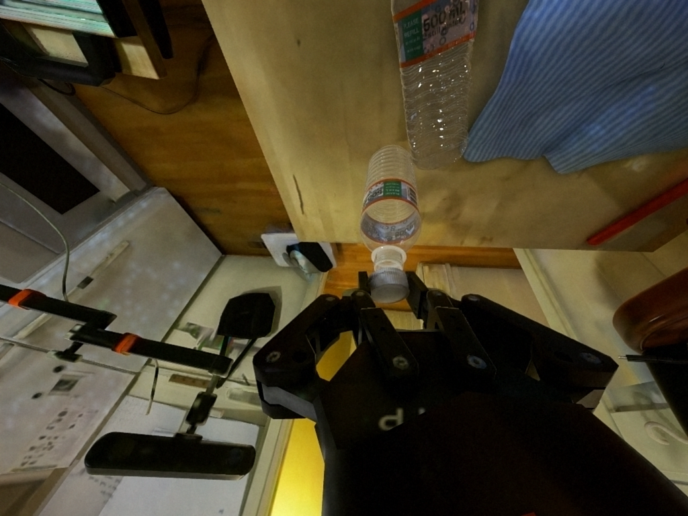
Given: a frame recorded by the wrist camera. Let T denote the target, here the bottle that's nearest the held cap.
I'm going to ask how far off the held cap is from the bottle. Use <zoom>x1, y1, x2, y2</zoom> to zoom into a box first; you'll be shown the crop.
<zoom>330, 220, 430, 320</zoom>
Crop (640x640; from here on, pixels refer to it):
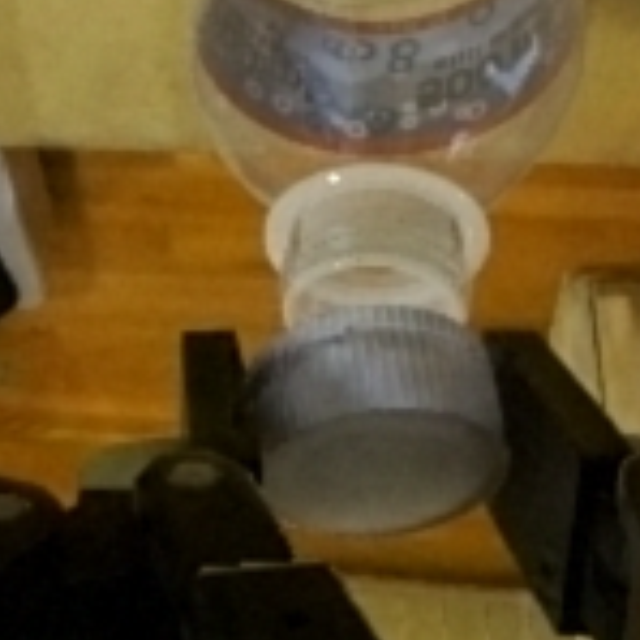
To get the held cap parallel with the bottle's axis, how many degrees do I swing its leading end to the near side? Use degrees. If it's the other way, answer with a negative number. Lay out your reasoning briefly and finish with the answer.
If it were straight, the held cap would be seen about 55° from end-on
It's seen about 55° from end-on
Its tail end leans 55 - 55 = 0°
Answer: 0
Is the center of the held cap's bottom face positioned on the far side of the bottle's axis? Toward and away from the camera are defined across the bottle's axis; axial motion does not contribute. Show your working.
Leading end at [363, 378], bottle at [373, 317]
Gap along the axis ≈ 18.1 mm
Pushed straight on, it lands at [367, 266]
Its miss has a component of 51.1 px to the near side
Scale that way ≈ 4.54 px/mm
Offset = 51.1 / 4.54 = 11.3 mm
Answer: No
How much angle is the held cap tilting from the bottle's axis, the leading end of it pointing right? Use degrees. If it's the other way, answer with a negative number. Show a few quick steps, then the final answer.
Leading end at [363, 378]
10 mm back along its center line: [375, 446]
If it were straight, that would be at [361, 447]
The difference has a component of 13.7 px right
At about 8.54 px/mm, that's 13.7 / 8.54 = 1.6 mm
Its tail end leans asin(1.6 / 10) = 9° that way, so its leading end points left
Answer: -9
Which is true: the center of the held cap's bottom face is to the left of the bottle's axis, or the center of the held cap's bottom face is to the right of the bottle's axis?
Left
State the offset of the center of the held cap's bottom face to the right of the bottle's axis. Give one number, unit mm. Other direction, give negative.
-1.0
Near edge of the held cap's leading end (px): [365, 302]
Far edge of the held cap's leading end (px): [362, 444]
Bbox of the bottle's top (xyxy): [282, 261, 466, 368]
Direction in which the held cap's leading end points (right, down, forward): [0.00, -0.75, 0.66]
